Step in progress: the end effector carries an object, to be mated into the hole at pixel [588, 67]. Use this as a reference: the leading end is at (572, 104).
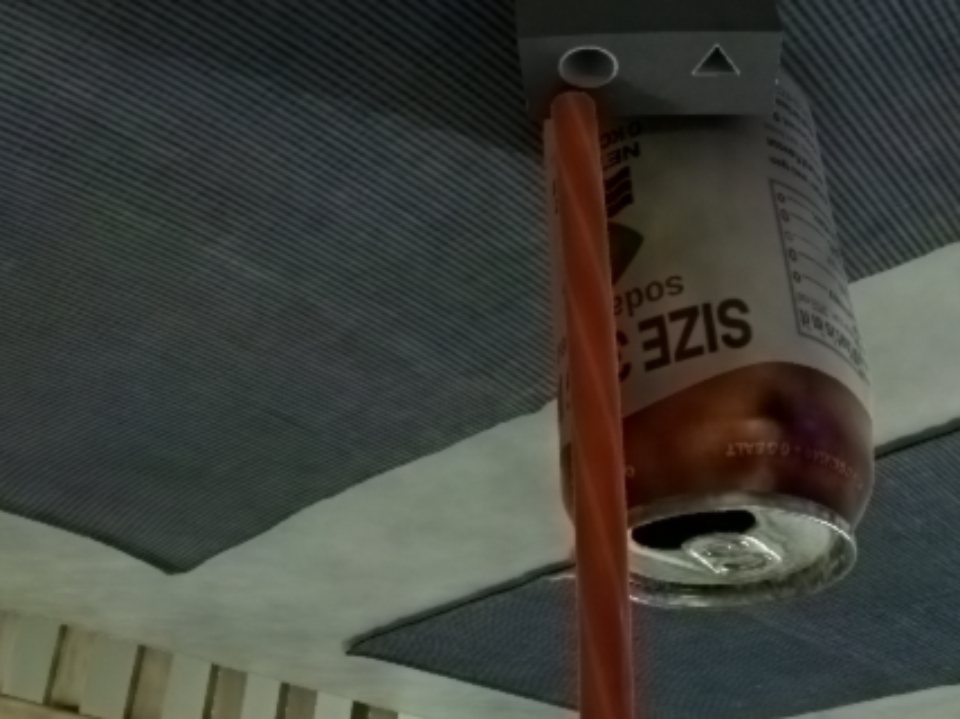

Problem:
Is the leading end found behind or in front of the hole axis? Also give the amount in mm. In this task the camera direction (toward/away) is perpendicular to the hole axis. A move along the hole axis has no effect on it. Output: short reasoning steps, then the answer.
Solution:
Leading end at (572, 104), hole at (588, 67)
Gap along the axis ≈ 2.0 mm
Pushed straight in, it lands at (572, 97)
Its miss has a component of 29.7 px away from the viewer
Scale that way ≈ 3.58 px/mm
Offset = 29.7 / 3.58 = 8.3 mm
So: Behind, 8.3 mm
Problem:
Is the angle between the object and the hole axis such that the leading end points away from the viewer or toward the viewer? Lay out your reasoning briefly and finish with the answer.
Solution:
Leading end at (572, 104)
50 mm back along its center line: (589, 317)
If it were straight, that would be at (586, 305)
The difference has a component of 12.7 px away from the viewer
At about 3.23 px/mm, that's 12.7 / 3.23 = 3.9 mm
Its back end leans asin(3.9 / 50) = 4° that way, so its leading end points toward the viewer
So: Toward
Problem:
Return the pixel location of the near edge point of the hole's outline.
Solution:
(586, 48)
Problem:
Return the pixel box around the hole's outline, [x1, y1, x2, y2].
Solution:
[561, 48, 614, 85]
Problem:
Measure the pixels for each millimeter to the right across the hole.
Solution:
5.3
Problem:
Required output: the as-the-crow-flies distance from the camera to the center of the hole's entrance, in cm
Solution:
22.6 cm
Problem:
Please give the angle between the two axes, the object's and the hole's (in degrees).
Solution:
5 degrees
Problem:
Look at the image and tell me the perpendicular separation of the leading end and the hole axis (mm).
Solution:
9.0 mm
